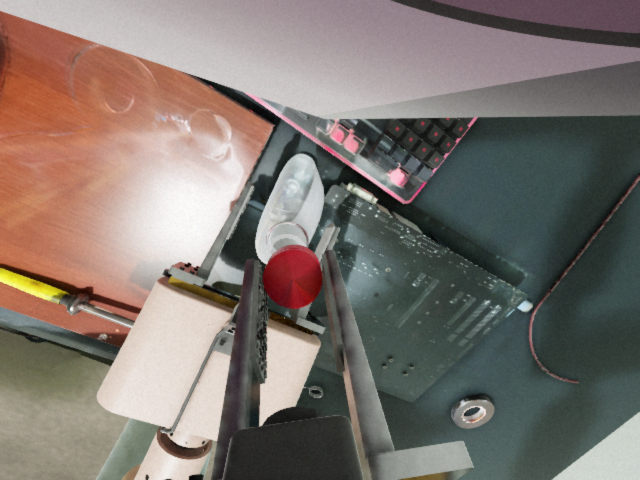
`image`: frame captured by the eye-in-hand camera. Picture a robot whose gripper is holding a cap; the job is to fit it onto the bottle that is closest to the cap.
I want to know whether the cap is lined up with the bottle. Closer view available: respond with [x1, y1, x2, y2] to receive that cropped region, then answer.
[240, 210, 340, 310]
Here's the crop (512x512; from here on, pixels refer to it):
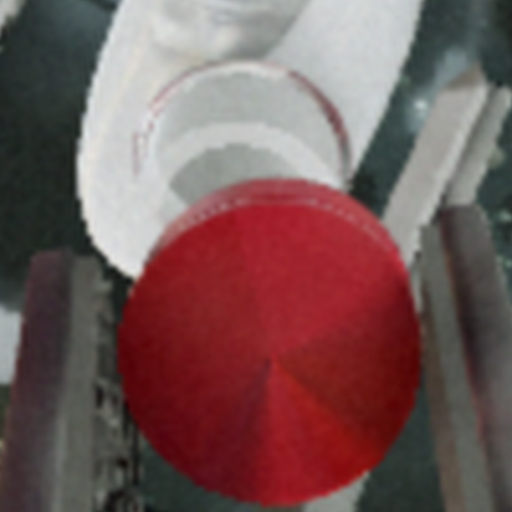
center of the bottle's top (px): x=239, y=217
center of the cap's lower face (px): x=276, y=317
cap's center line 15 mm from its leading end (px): x=273, y=350
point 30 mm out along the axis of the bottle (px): x=229, y=338
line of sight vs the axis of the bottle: 25°
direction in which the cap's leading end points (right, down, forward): [-0.06, -0.11, 0.99]
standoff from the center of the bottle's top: 24.9 mm
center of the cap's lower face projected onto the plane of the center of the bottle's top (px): x=278, y=219
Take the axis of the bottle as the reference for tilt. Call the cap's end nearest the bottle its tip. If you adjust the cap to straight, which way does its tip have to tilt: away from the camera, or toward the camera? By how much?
Toward the camera, 16 degrees
